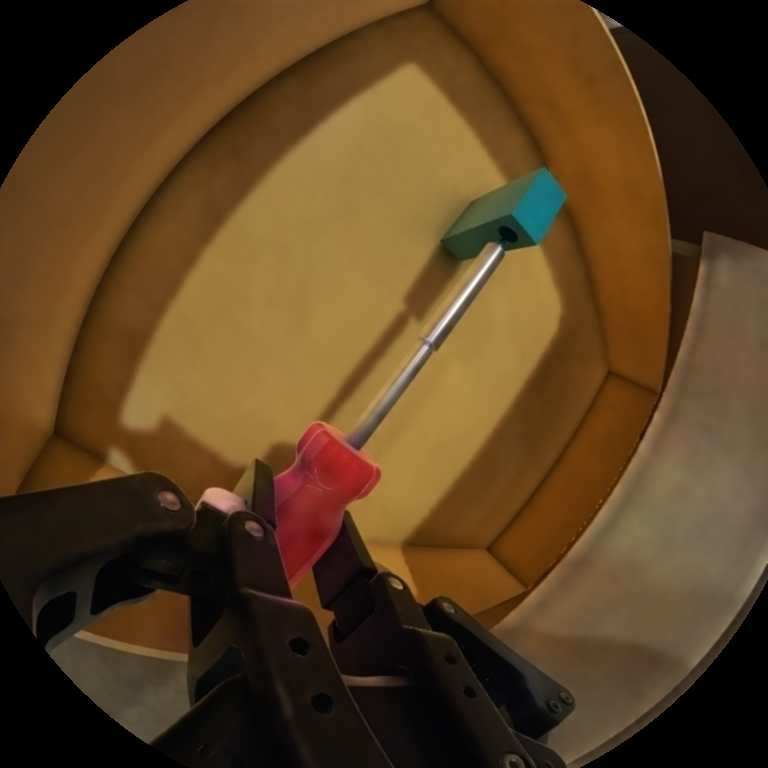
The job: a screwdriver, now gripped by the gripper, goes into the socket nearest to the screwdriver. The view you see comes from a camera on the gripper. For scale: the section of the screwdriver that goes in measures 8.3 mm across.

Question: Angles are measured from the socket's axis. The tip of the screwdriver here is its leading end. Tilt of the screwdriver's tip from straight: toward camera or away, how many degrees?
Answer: Away, 7°
